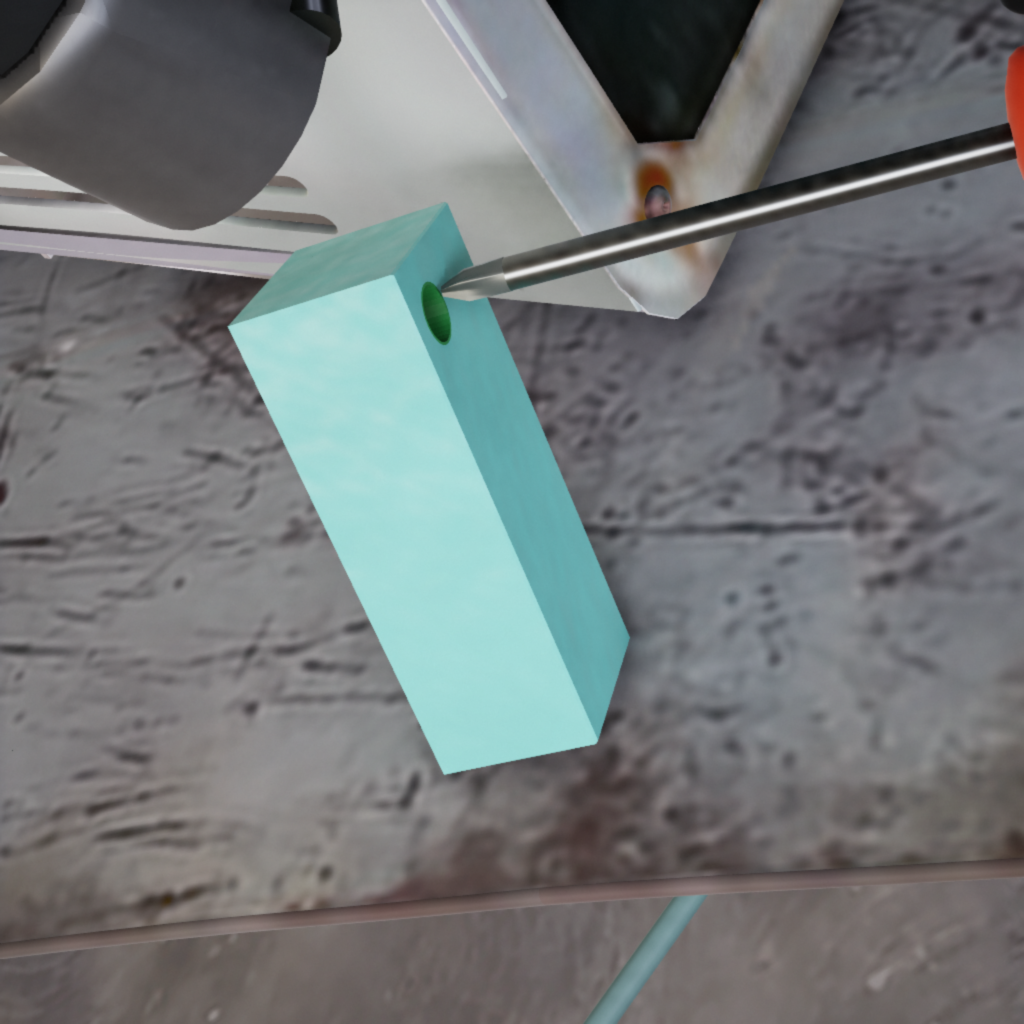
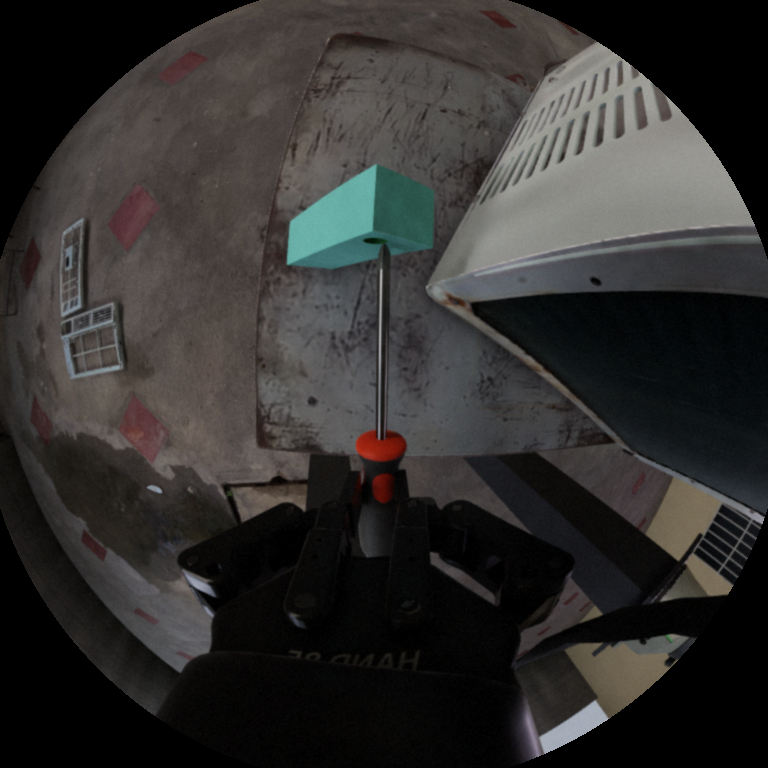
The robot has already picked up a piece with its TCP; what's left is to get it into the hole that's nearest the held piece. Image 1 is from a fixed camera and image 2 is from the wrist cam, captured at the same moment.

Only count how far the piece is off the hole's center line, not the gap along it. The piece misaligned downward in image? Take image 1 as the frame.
No
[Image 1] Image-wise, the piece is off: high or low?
High
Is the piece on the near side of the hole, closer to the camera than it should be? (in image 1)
No
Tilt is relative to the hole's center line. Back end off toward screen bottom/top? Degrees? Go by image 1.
Toward screen bottom, 2°
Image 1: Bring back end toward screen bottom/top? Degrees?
Toward screen top, 2°
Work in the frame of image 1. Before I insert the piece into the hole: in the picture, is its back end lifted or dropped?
Dropped
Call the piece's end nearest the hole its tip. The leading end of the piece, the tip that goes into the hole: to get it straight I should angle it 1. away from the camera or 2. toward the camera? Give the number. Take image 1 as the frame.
1
